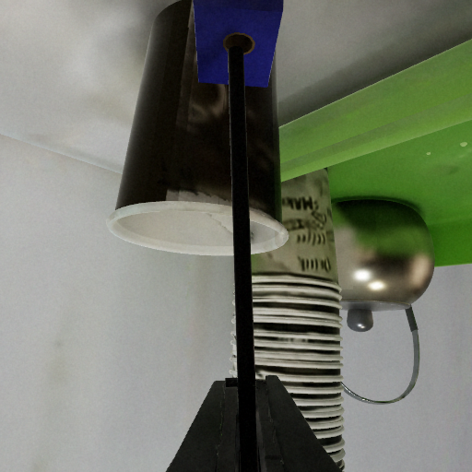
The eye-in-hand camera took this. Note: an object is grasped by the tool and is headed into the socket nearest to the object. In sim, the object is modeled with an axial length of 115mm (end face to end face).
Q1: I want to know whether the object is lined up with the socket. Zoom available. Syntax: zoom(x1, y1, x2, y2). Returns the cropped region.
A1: zoom(100, 0, 310, 210)
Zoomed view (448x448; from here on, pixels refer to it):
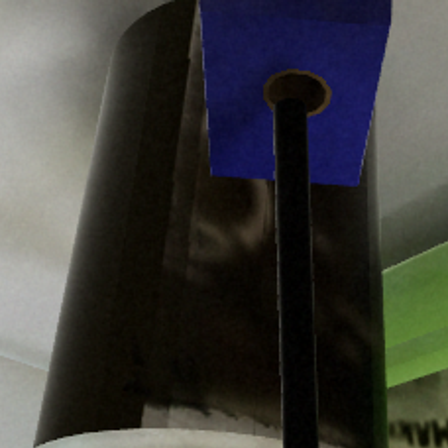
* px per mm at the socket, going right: 7.6
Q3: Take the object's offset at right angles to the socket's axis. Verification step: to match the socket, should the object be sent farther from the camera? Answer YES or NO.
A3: YES
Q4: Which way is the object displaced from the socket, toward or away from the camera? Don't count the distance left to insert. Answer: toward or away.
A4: toward
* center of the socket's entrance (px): (296, 94)
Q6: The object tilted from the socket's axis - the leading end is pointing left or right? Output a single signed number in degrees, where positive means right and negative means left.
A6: -5
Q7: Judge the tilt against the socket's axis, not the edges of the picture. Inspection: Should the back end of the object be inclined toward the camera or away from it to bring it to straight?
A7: The back end should be inclined 6° toward the camera.
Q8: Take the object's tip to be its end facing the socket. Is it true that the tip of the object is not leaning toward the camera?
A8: No
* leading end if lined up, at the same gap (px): (294, 139)
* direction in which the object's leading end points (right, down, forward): [-0.03, -0.99, 0.15]
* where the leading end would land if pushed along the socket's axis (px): (292, 61)
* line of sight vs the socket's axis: 51 degrees
